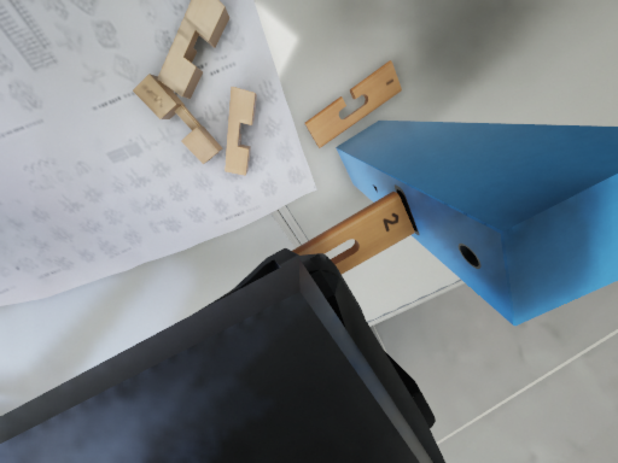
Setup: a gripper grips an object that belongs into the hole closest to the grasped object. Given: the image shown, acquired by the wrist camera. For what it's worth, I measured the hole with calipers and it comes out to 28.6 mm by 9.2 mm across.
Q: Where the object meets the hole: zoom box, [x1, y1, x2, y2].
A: [310, 150, 450, 290]
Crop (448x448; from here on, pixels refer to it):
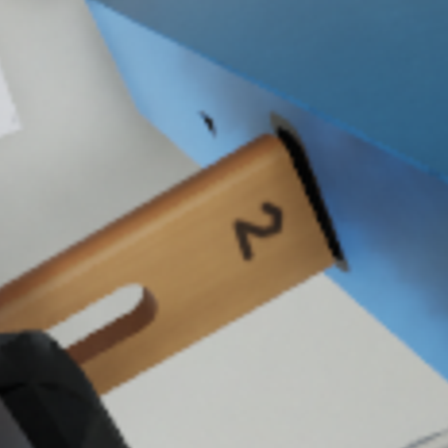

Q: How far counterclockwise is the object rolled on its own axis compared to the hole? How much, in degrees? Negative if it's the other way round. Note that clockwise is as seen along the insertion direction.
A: +8

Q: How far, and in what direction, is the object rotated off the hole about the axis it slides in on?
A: 8 degrees counterclockwise

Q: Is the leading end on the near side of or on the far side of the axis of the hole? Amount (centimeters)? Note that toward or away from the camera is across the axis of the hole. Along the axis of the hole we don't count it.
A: Unclear from this view: probably between 0.6 cm to the near side and 0.4 cm to the far side. I'd look again from closer, or from another side.

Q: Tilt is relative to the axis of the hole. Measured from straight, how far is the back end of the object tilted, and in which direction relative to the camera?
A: 4°, toward the camera

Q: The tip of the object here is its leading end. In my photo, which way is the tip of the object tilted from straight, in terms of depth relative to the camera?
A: Away from the camera

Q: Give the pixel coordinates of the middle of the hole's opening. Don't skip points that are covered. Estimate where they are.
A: (310, 196)

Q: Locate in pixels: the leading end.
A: (298, 200)

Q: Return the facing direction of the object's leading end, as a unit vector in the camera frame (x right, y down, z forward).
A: [0.86, -0.51, -0.07]

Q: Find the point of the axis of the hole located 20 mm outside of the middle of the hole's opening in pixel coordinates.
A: (208, 251)

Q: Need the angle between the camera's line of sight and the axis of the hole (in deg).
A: 74

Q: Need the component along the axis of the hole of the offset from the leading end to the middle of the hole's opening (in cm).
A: 0.2

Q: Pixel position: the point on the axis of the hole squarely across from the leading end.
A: (299, 202)

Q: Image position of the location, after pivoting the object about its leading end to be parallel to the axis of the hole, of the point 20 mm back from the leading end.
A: (197, 256)

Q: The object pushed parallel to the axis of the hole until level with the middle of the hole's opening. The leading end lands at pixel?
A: (309, 194)
